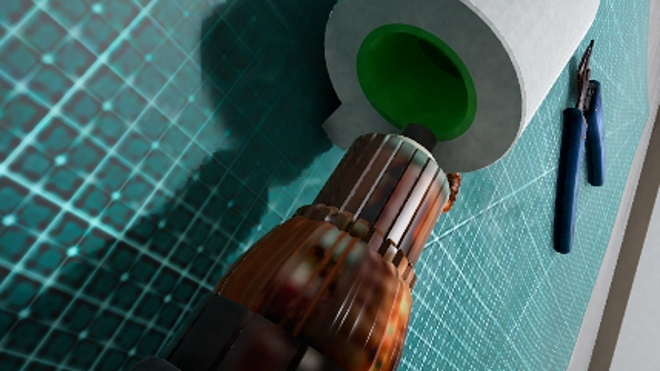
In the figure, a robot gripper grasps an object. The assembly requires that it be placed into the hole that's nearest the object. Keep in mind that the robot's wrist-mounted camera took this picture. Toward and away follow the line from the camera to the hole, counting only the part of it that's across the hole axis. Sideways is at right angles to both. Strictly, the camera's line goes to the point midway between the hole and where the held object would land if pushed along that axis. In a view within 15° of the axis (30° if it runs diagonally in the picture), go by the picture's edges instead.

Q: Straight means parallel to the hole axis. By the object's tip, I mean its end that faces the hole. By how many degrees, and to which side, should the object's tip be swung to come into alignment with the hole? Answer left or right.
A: 8 degrees, right
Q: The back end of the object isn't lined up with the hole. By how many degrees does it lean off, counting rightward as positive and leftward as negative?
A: +8°
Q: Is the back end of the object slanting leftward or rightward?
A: It slants rightward.
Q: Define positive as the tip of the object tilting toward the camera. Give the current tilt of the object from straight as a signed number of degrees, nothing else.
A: 5
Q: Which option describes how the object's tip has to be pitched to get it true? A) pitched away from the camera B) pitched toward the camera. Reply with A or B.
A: A
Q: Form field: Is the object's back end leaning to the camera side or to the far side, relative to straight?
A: The back end leans 5° to the far side.
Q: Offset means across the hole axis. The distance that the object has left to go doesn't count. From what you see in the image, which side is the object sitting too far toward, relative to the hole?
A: The right
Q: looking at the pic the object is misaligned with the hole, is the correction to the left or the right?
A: to the left
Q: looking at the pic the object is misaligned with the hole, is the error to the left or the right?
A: to the right
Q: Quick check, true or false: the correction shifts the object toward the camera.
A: True
